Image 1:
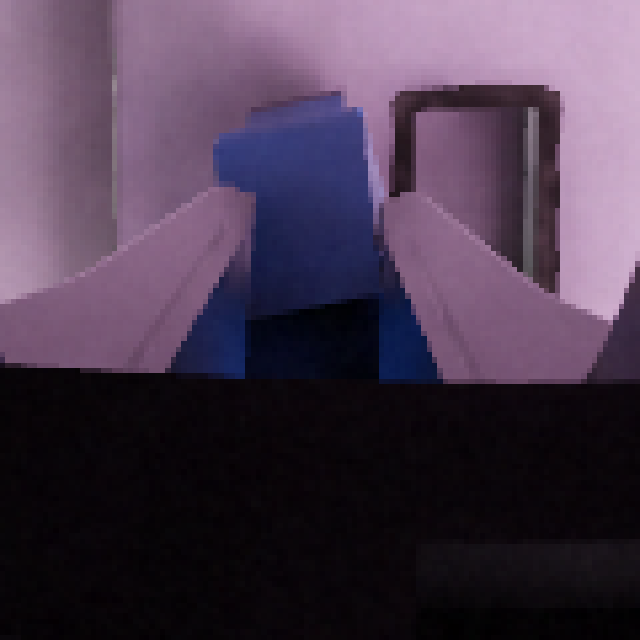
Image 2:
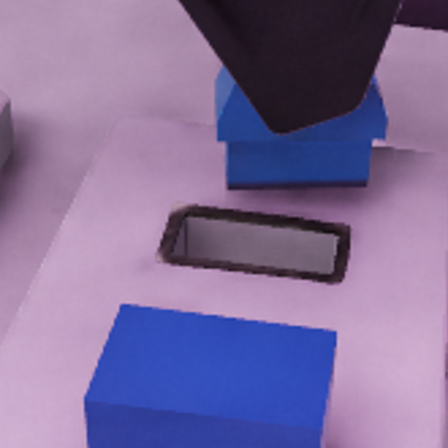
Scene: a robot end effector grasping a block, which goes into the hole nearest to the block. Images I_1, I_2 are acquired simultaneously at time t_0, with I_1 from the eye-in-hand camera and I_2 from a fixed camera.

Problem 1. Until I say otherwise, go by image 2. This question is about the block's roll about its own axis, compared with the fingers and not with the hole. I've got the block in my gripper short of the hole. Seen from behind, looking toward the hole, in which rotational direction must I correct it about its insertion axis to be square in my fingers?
Clockwise

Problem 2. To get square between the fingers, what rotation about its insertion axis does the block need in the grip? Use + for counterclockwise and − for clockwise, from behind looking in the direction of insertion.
-15°

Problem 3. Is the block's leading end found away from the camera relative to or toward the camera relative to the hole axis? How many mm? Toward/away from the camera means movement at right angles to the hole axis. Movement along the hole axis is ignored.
away, 9.7 mm

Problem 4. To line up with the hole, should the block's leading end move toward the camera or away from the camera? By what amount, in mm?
toward, 9.7 mm

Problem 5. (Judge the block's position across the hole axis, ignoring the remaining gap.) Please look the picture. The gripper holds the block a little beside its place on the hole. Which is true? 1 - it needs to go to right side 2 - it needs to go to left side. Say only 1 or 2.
2

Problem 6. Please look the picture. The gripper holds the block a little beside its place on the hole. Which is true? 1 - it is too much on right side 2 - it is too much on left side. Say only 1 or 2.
1

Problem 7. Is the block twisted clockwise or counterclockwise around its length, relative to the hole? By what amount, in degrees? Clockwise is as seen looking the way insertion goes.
counterclockwise, 14°

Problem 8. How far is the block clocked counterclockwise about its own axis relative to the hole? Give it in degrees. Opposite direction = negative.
14
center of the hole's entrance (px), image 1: (475, 243)
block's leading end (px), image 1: (328, 221)
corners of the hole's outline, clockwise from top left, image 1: (413, 108), (539, 105), (534, 372), (411, 376)
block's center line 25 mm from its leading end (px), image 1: (326, 368)
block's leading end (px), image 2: (295, 174)
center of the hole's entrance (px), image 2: (256, 242)
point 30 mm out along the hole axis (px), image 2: (266, 42)
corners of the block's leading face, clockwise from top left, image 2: (224, 161), (361, 158), (368, 187), (226, 190)
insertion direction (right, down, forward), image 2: [-0.12, 0.81, 0.57]
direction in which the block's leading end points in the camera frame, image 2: [-0.11, 0.83, 0.55]
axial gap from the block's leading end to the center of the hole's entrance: 3.8 mm
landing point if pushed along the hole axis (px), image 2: (294, 196)
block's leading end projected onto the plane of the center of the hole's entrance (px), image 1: (327, 202)
